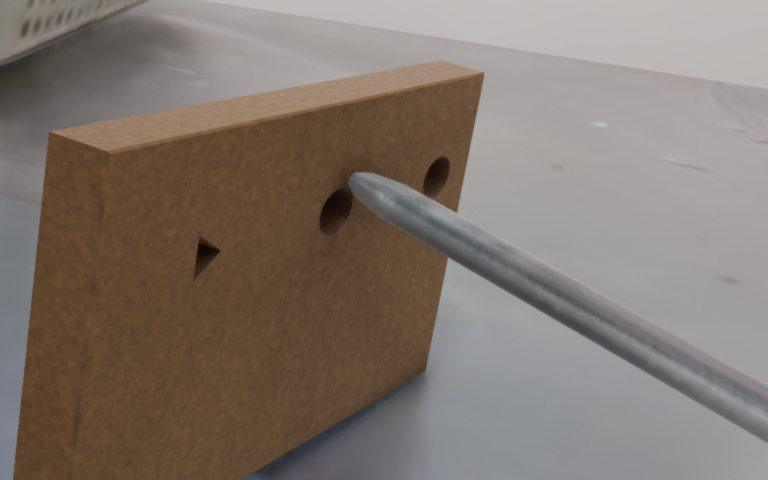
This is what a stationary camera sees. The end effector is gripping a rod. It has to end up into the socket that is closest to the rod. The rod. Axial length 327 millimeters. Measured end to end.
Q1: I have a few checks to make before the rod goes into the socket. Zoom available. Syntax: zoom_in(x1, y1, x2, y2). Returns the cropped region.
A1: zoom_in(310, 70, 540, 300)
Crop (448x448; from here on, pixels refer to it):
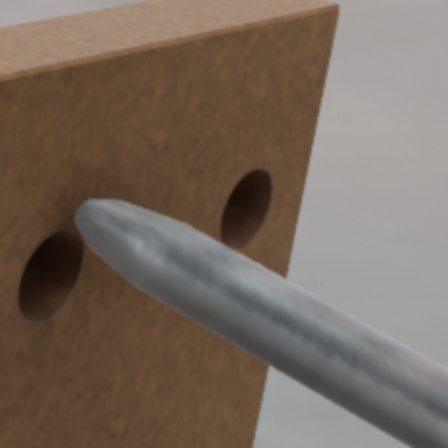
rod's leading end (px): [85, 212]
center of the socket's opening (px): [50, 276]
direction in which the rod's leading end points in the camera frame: [-0.79, -0.46, 0.42]
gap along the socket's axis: 2.1 mm
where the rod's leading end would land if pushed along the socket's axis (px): [73, 208]
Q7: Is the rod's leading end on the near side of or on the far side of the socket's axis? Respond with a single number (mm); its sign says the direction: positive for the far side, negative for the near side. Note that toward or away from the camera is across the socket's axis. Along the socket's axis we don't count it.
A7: 0.0
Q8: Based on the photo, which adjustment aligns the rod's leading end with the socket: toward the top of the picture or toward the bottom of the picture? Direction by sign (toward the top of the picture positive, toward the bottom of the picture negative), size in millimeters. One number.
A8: -10.4
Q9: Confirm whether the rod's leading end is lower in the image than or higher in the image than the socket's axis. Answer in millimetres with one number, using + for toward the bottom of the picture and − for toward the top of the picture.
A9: -10.4
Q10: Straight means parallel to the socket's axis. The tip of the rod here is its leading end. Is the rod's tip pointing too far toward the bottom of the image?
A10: No
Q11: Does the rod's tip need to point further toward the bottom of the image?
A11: Yes
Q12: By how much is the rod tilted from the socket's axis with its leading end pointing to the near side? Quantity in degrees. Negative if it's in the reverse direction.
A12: -0.7
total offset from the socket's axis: 10.4 mm
